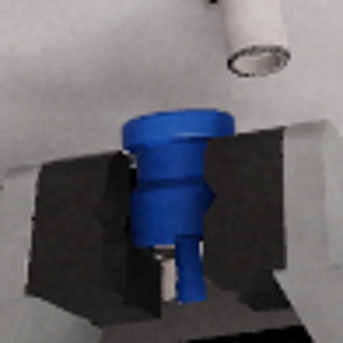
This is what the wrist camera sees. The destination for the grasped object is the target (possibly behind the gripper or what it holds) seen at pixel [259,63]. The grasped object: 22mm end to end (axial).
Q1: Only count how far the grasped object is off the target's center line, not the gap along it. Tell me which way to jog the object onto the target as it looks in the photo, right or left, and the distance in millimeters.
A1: Right, 11.5 millimeters
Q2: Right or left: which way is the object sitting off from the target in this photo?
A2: left
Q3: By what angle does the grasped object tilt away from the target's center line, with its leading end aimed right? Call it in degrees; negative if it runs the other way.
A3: 3
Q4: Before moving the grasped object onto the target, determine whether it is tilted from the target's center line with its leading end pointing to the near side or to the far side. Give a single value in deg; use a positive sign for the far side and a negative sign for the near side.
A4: -14
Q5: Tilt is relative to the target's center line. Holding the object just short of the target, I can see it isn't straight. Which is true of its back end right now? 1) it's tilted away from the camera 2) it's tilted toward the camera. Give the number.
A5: 1
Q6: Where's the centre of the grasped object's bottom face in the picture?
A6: (177, 120)
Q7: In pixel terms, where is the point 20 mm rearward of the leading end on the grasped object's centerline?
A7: (190, 283)
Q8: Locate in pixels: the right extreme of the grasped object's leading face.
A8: (234, 114)
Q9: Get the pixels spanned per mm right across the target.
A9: 7.6
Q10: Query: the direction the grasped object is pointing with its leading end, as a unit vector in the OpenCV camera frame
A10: [-0.09, -0.95, 0.30]
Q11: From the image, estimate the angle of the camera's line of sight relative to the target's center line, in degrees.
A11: 64 degrees
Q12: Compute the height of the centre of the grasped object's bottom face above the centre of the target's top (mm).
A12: 6.5 mm
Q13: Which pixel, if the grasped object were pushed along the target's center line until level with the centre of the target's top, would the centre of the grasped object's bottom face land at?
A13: (172, 74)
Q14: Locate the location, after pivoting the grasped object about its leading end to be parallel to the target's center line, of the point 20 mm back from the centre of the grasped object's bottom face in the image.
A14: (196, 277)
